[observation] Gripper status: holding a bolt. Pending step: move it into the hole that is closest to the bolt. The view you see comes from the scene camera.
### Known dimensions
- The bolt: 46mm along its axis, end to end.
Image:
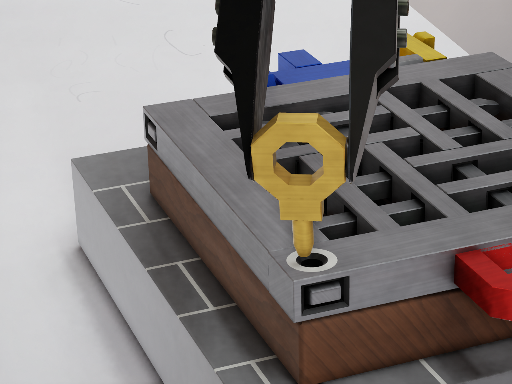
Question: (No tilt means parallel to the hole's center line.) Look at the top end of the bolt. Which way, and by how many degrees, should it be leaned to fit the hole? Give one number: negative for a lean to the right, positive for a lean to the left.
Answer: -2°
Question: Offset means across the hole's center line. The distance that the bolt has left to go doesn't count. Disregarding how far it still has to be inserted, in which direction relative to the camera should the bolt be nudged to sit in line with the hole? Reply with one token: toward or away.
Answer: away
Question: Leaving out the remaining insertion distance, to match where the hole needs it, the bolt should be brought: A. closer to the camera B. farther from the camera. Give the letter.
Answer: B
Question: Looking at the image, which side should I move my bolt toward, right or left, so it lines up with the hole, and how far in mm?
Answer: Right, 2.2 mm
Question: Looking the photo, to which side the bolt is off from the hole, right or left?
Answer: Left
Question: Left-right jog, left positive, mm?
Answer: -2.2 mm
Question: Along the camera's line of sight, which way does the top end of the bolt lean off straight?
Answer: Toward the camera
